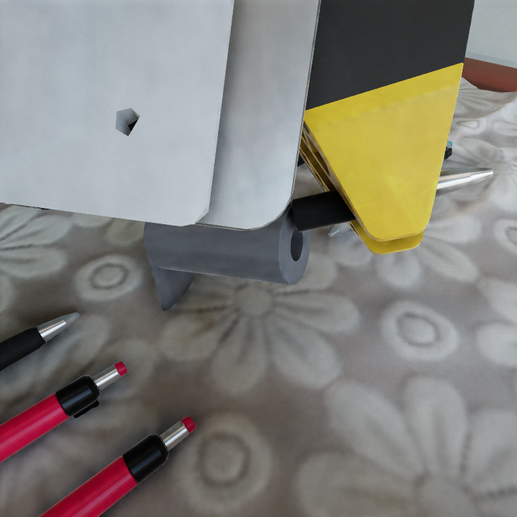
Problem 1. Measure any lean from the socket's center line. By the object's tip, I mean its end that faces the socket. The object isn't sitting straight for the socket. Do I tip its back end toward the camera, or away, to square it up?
Toward
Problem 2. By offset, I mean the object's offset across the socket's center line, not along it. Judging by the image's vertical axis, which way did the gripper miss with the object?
Up
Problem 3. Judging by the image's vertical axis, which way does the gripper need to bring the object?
Down
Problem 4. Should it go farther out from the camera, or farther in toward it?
Farther out from the camera, 8 mm.
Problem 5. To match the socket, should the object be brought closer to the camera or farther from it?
Farther
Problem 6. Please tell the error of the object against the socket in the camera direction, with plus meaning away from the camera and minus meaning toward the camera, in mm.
-8 mm
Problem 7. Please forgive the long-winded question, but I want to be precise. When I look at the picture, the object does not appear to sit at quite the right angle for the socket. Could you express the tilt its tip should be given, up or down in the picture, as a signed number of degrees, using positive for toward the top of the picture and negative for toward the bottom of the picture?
+15°
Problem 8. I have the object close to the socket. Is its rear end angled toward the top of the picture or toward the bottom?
Top
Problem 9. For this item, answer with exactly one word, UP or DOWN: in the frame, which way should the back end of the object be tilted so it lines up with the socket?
DOWN
